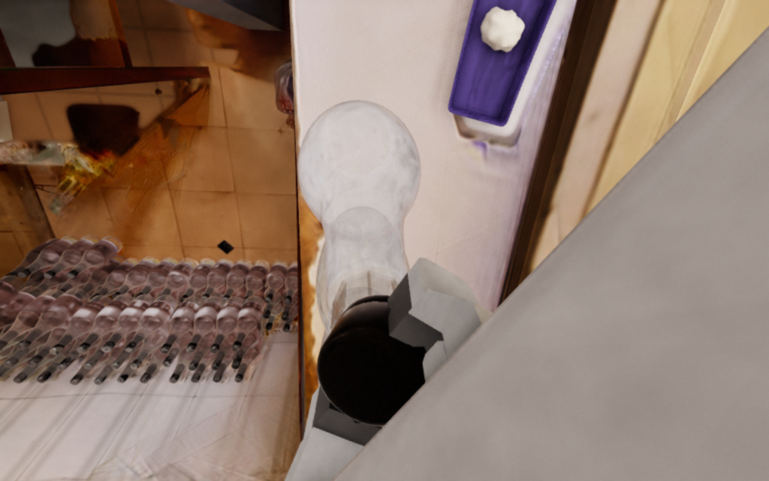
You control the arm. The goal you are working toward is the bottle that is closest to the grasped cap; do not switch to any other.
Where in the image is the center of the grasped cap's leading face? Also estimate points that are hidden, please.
[385, 340]
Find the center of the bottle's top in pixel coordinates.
[370, 327]
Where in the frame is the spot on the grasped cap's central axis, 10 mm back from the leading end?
[378, 361]
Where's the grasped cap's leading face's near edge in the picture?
[384, 294]
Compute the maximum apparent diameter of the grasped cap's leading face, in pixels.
102
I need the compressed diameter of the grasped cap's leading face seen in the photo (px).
85
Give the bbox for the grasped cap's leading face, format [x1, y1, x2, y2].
[337, 294, 436, 382]
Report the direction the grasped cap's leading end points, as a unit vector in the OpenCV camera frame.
[0.21, -0.29, 0.93]
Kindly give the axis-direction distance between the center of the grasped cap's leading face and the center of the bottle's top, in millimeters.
6.5
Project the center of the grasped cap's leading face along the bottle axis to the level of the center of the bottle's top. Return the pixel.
[384, 325]
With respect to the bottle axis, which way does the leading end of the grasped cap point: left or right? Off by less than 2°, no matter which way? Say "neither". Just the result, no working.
right
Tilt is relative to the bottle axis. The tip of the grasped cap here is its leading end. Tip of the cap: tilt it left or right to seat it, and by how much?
Left by 16°
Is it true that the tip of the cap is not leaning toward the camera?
Yes
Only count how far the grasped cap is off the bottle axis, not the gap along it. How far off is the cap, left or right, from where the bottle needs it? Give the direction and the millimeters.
4.2 mm right
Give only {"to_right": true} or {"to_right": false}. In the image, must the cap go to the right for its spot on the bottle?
{"to_right": false}
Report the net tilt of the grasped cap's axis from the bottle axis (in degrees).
19
